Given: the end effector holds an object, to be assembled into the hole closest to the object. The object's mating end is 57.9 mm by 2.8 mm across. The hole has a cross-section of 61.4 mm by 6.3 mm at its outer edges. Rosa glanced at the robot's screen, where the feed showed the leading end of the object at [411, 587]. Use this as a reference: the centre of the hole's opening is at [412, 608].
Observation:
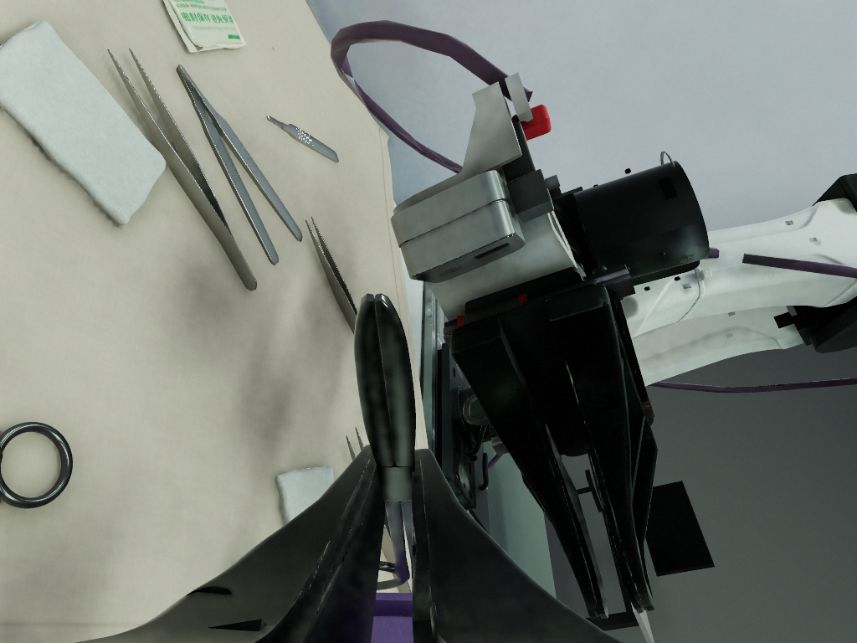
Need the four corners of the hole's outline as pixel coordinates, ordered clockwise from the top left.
[337, 599], [488, 602], [489, 618], [335, 615]
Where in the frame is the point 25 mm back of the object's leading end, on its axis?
[409, 567]
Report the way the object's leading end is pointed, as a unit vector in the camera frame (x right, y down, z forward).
[0.01, 0.62, 0.78]
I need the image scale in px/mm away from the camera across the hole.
2.5
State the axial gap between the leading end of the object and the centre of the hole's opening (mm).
28.5 mm
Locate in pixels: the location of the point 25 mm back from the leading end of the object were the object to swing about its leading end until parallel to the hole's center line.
[410, 552]
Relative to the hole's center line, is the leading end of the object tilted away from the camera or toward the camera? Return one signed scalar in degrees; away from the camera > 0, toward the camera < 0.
12
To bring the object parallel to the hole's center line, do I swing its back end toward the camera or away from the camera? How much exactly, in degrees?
Away, 12°
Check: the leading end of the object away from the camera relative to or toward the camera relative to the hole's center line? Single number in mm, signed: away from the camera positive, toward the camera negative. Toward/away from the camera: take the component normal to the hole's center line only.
-4.7
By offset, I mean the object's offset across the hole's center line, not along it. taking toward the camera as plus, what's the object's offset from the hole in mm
+4.7 mm
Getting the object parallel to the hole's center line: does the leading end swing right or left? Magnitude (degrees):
Left, 1°
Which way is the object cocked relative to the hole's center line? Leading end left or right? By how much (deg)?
Right, 1°
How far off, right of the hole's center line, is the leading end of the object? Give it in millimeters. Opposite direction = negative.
0.1
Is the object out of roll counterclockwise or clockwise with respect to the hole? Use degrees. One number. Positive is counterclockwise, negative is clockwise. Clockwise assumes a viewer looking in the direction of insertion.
1
